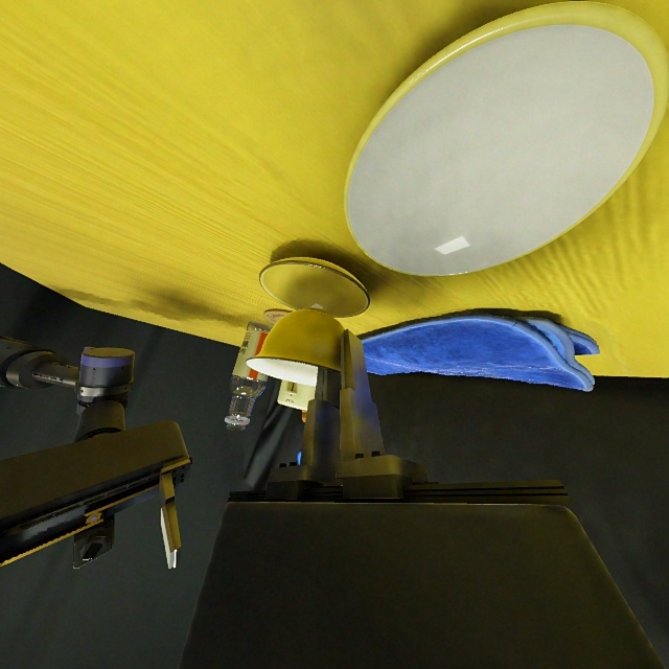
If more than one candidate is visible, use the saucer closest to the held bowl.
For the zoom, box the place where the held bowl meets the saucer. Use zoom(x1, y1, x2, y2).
zoom(210, 230, 400, 420)
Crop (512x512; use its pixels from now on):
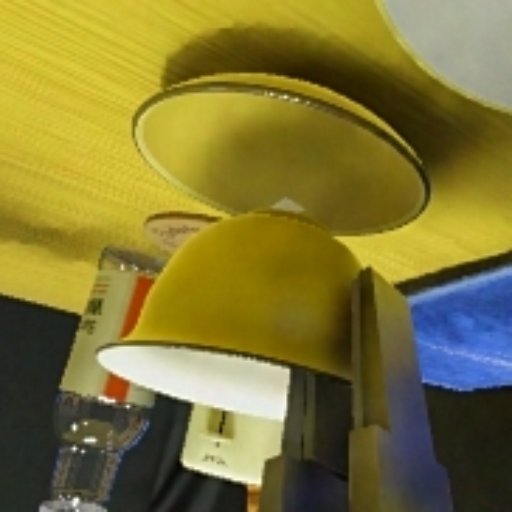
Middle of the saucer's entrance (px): [282, 180]
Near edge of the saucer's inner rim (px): [297, 103]
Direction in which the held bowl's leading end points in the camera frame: [0.17, -0.91, 0.39]
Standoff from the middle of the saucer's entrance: 12 mm
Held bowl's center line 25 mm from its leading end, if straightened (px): [271, 303]
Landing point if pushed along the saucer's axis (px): [294, 201]

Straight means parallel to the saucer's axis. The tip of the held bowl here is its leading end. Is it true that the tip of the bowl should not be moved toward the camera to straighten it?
No

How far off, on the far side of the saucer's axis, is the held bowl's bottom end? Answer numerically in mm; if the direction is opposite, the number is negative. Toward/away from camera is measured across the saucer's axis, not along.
14

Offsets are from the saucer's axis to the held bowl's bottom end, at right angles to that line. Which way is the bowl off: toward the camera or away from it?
Away from the camera, 14 mm.

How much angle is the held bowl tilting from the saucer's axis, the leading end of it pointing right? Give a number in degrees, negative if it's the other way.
1

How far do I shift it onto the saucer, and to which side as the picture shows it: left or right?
6 mm to the left
